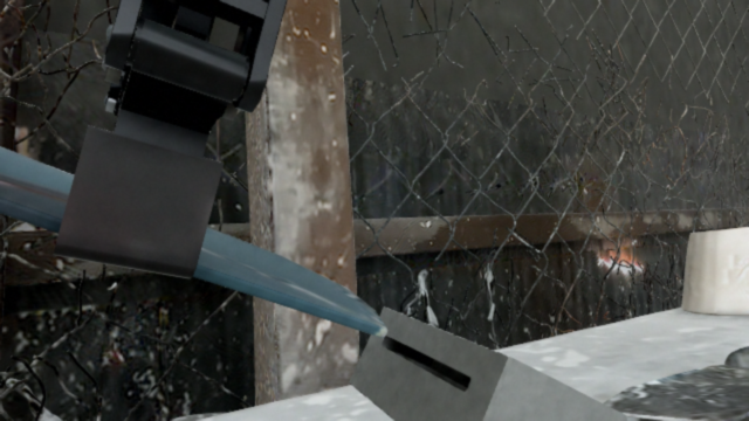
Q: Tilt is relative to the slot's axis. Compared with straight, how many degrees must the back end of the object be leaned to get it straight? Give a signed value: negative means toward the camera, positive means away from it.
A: +2.6°
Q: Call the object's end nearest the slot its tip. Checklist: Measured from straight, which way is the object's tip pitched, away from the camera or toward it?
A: The tip is pitched 2.6° away from the camera.
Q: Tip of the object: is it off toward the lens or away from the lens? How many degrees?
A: Away from the lens, 2.6°
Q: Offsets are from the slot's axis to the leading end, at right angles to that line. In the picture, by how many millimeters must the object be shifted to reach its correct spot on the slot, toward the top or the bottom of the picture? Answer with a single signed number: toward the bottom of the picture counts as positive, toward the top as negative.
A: +5.4 mm
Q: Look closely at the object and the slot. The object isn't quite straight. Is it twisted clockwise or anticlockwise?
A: clockwise
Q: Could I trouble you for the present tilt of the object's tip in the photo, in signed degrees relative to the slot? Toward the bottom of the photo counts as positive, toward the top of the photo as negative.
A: -4.6°
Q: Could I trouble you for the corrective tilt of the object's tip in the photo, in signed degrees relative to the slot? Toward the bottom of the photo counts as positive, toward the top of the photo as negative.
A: +4.6°
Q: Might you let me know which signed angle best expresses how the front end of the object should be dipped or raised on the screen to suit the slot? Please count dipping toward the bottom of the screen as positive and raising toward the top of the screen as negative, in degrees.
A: +4.6°
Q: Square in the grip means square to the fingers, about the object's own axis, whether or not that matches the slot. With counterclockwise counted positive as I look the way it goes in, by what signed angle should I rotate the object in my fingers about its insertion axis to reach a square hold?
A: 5.7°
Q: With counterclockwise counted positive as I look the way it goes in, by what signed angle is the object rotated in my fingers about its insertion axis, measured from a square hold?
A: -5.7°
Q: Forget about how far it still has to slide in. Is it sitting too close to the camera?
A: No
